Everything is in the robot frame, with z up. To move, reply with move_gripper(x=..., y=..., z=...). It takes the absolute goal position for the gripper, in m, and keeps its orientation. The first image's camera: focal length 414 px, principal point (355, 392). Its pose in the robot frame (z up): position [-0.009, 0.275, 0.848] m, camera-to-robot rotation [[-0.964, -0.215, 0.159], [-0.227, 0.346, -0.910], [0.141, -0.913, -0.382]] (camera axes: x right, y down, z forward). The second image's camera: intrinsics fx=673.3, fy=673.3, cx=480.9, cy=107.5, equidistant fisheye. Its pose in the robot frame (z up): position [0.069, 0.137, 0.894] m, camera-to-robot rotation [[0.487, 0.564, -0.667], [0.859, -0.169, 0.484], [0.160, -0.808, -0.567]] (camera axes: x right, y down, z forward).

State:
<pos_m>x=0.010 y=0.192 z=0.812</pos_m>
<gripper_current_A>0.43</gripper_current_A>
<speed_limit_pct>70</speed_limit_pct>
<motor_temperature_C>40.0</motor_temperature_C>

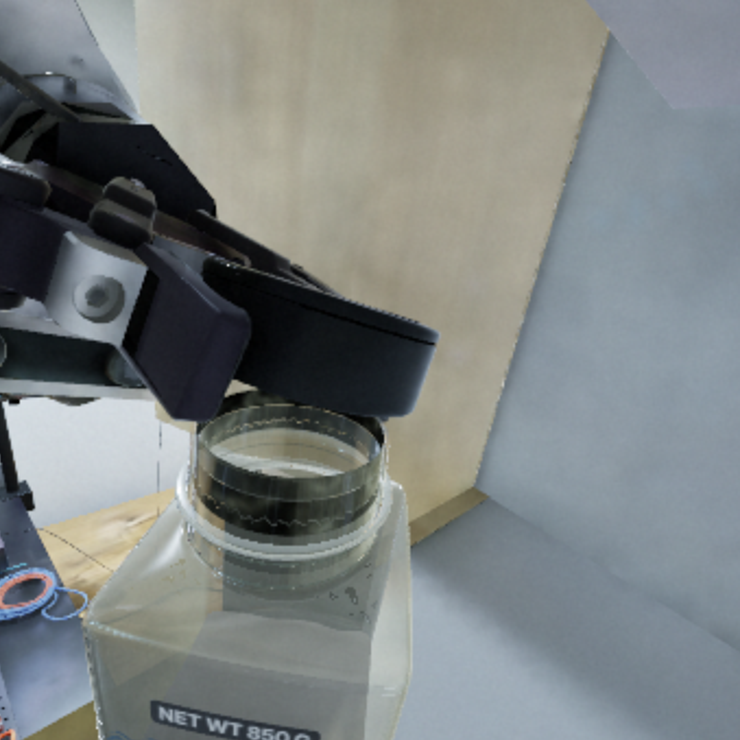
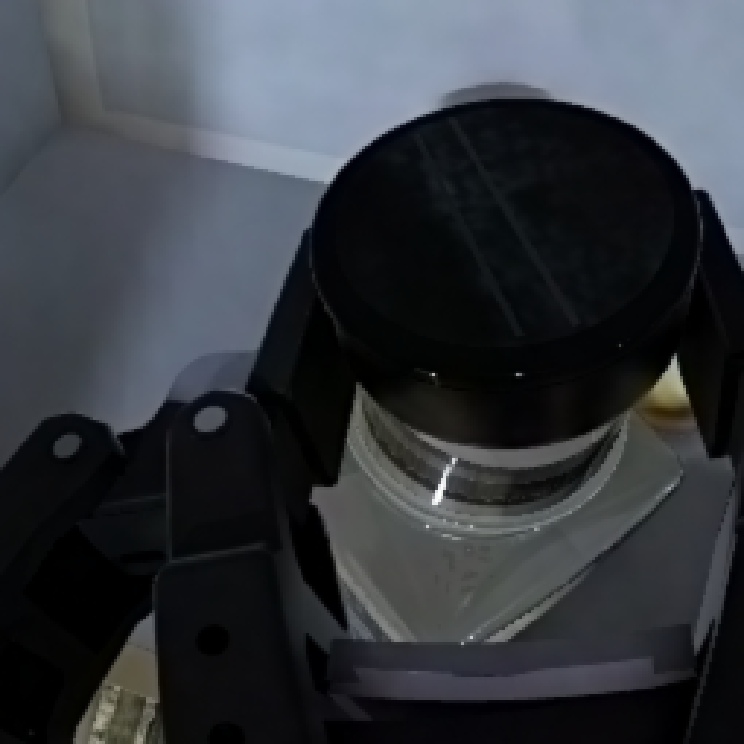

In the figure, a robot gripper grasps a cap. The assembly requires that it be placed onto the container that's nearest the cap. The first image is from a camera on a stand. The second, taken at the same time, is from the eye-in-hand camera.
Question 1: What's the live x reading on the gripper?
0.010 m

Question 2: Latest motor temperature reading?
40.0 C
